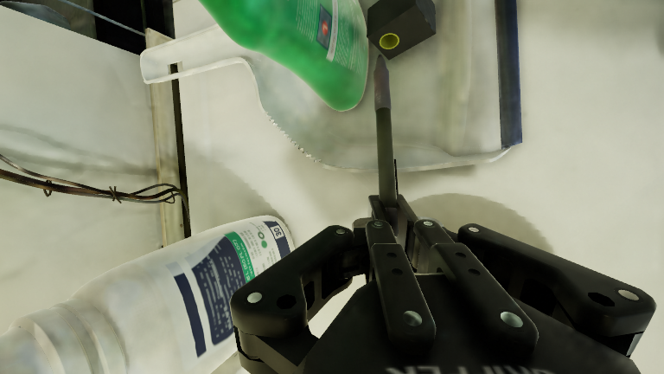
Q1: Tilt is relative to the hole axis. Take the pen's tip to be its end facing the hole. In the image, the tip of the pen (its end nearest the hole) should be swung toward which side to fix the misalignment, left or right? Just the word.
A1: right
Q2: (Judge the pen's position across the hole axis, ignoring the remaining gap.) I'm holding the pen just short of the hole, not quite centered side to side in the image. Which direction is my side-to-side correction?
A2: Rightward.
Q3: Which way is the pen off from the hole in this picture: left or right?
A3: left
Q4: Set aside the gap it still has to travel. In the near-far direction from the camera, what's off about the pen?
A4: It's too near the camera.
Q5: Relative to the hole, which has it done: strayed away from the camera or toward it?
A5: toward
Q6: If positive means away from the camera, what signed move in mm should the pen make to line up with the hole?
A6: +1.9 mm
